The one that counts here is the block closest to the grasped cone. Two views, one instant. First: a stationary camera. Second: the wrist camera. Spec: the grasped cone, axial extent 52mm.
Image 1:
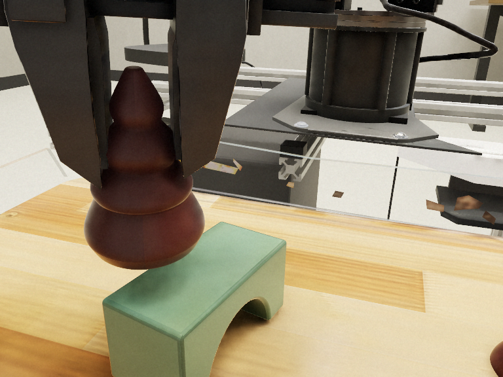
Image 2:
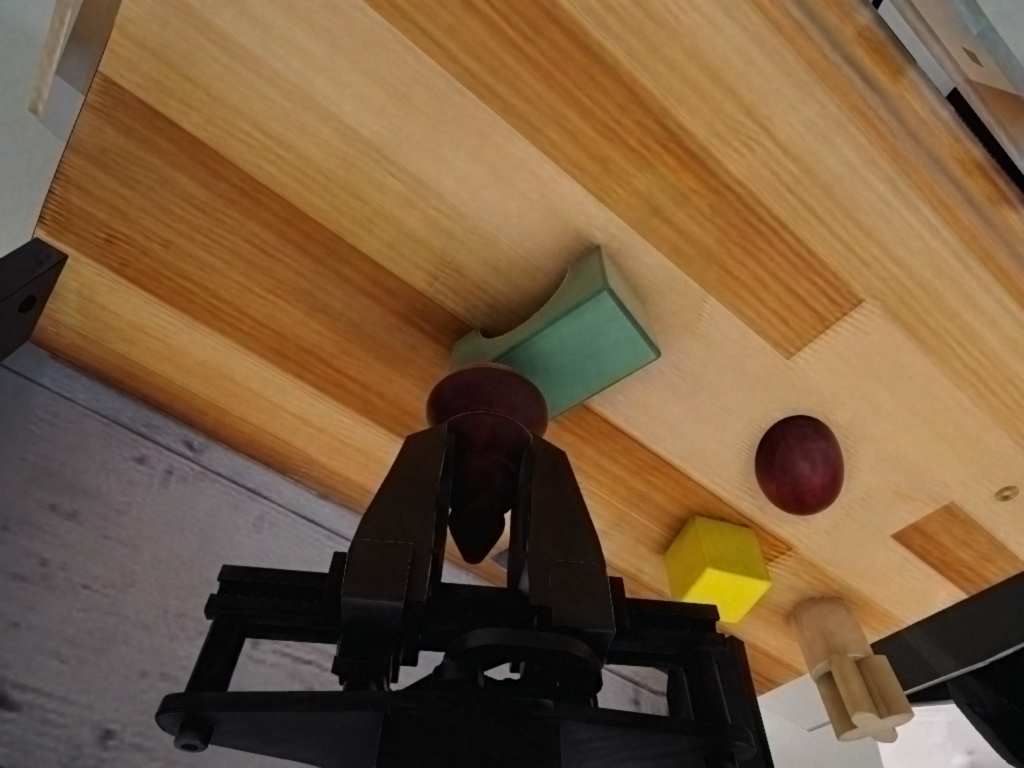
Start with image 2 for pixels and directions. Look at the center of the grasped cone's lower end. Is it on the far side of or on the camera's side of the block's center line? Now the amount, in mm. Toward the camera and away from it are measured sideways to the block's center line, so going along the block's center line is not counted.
0.4 mm to the far side
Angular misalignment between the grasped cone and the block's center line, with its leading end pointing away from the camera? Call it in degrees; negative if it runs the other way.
-7
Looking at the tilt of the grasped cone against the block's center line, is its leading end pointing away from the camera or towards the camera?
Towards
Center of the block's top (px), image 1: (205, 265)
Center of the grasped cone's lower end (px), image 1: (147, 240)
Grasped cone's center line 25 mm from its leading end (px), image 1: (141, 165)
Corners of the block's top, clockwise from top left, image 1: (99, 299), (220, 219), (288, 239), (181, 338)
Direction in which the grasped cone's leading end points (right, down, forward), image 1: [-0.05, 0.87, 0.49]
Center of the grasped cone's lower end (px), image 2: (488, 399)
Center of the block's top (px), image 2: (550, 375)
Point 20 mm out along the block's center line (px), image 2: (551, 417)
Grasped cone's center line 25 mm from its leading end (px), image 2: (482, 468)
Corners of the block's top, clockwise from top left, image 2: (441, 392), (608, 284), (664, 357), (502, 450)
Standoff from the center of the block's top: 12.5 mm
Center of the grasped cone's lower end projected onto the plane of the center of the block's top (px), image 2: (491, 374)
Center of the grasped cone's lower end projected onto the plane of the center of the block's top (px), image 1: (150, 275)
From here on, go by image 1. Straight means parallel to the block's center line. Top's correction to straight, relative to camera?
7° away from the camera.
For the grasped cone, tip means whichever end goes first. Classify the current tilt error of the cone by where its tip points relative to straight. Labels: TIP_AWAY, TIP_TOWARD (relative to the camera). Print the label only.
TIP_AWAY
